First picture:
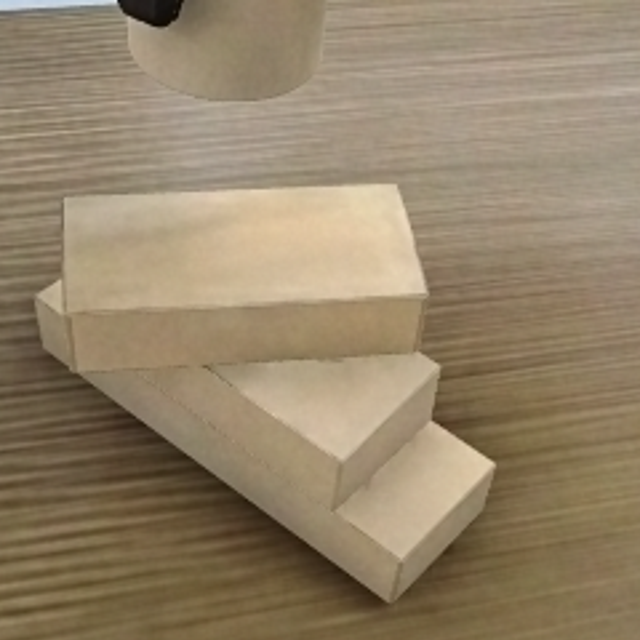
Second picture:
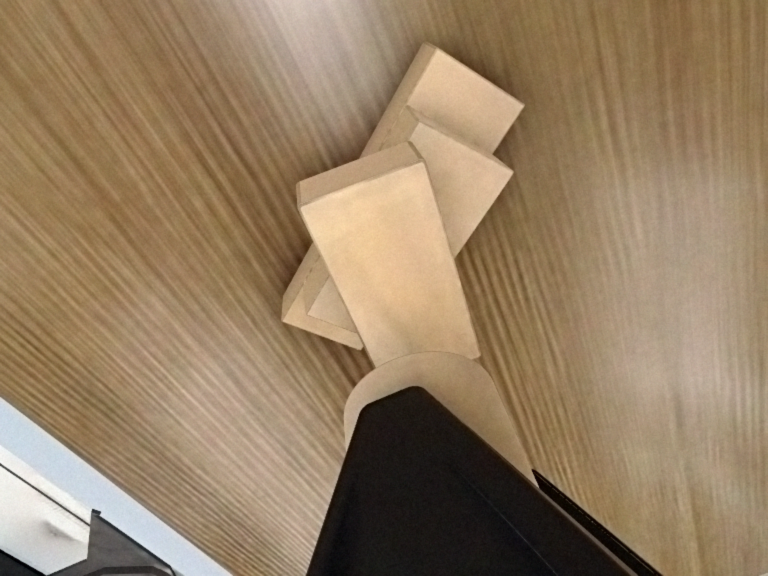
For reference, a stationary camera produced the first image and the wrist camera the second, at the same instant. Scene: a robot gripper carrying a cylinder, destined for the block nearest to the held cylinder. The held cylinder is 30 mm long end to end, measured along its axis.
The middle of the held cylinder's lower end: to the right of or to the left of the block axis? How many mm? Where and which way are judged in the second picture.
Left, 4.1 mm
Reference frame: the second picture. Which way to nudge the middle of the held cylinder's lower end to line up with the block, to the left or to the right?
Right
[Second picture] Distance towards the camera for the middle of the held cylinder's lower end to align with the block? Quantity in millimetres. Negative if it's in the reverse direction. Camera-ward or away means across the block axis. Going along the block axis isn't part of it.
3.1
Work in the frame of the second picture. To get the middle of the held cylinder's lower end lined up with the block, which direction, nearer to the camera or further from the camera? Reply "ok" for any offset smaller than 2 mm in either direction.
Nearer
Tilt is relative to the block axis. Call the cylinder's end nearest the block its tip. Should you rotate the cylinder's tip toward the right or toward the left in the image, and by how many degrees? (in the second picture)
Toward the left, 2°
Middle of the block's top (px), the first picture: [243, 243]
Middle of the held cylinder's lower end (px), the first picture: [226, 47]
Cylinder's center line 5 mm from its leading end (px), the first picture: [226, 16]
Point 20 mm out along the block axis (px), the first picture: [246, 148]
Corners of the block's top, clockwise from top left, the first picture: [60, 191], [400, 182], [432, 297], [63, 313]
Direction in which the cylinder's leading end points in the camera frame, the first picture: [-0.10, 0.63, 0.77]
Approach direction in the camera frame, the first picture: [-0.11, 0.60, 0.79]
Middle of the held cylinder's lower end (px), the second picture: [420, 408]
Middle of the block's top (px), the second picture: [401, 290]
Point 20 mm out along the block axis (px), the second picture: [418, 340]
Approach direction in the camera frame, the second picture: [-0.16, -0.53, 0.83]
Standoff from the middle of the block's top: 35.5 mm
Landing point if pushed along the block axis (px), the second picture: [389, 305]
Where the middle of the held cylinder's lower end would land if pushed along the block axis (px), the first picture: [224, 227]
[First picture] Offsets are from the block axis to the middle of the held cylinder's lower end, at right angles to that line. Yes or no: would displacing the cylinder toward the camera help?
Yes
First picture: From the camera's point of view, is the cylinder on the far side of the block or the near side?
The far side
